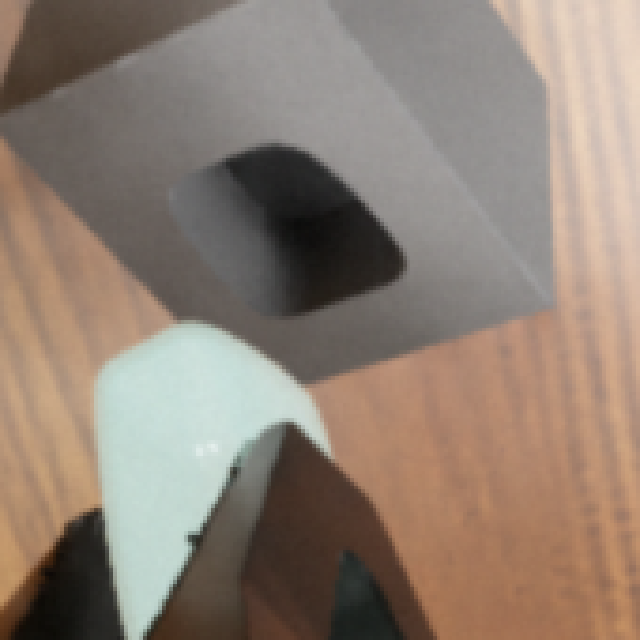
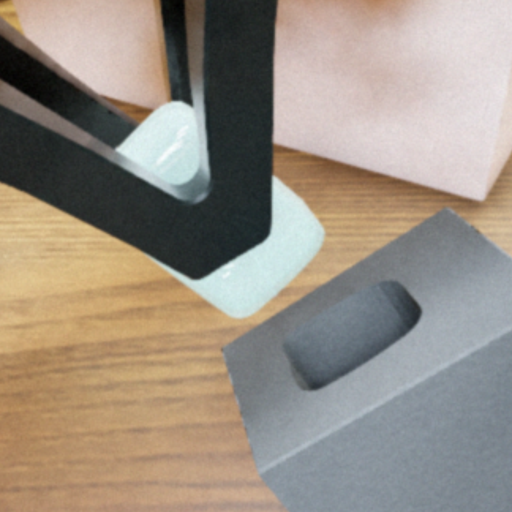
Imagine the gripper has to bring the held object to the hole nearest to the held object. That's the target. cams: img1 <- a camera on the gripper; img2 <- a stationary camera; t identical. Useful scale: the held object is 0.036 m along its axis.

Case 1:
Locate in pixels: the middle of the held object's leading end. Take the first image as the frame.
(198, 374)
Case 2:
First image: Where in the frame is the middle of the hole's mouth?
(282, 234)
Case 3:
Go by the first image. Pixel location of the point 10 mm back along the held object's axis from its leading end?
(212, 456)
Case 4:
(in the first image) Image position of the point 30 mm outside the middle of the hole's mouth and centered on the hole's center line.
(249, 469)
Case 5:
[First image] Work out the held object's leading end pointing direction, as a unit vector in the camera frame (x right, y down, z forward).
[-0.12, -0.71, 0.69]
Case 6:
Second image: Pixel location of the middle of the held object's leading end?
(276, 266)
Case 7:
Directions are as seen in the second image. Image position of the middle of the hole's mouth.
(348, 331)
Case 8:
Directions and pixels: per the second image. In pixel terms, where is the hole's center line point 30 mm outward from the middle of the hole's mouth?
(254, 197)
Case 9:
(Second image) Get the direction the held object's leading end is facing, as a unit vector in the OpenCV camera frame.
[0.74, 0.51, 0.44]
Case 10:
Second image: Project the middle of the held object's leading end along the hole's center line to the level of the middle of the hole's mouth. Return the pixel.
(310, 313)
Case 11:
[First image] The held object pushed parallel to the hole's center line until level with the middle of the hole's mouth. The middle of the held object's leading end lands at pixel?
(213, 290)
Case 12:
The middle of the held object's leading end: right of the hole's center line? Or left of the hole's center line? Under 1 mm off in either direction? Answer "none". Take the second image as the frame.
left
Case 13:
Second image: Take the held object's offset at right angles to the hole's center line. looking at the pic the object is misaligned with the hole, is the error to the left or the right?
to the left
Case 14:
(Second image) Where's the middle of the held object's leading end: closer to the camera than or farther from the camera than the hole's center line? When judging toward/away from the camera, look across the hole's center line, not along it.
farther
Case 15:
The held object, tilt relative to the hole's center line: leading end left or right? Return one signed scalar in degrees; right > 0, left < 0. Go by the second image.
+12
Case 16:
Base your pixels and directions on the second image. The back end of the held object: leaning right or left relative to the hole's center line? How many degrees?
12 degrees left
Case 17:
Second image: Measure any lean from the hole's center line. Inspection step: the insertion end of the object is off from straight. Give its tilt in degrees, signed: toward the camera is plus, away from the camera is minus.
-11°
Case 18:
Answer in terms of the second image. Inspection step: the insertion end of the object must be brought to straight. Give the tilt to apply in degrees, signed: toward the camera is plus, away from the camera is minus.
11°
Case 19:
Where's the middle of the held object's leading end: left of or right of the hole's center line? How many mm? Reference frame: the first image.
6 mm left
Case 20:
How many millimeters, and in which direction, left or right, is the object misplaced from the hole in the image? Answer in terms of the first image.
6 mm, left
